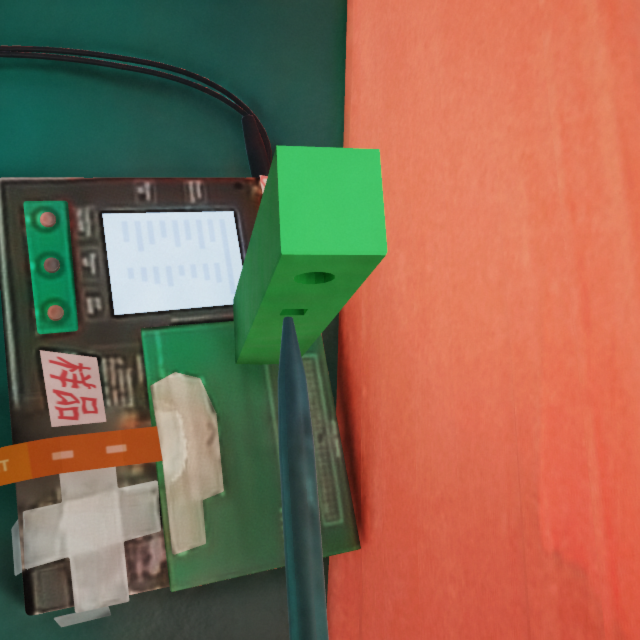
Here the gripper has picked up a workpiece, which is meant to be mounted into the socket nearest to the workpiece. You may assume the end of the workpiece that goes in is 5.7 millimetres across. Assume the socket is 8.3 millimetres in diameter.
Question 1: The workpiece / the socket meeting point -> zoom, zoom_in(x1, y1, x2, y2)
zoom_in(120, 210, 400, 490)
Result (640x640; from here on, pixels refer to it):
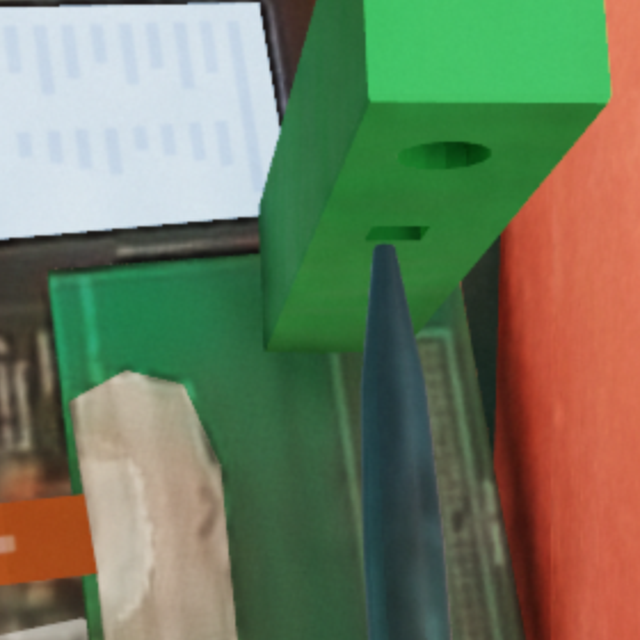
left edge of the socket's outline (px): [394, 158]
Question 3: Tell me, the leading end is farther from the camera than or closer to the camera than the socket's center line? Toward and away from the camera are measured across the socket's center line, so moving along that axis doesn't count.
farther
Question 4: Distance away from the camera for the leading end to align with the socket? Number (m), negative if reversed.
-0.0029
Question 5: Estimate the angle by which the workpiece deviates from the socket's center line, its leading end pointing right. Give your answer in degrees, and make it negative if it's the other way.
-1
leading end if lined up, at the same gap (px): [447, 234]
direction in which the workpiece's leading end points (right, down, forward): [-0.08, -0.94, 0.33]
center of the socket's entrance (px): [443, 155]
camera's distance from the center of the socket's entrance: 15.0 cm
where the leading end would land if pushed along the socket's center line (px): [380, 168]
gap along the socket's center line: 0.0069 m
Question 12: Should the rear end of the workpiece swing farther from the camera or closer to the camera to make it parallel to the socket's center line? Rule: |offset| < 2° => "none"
farther
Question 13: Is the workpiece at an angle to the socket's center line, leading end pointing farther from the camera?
yes
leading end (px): [384, 245]
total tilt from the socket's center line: 6°
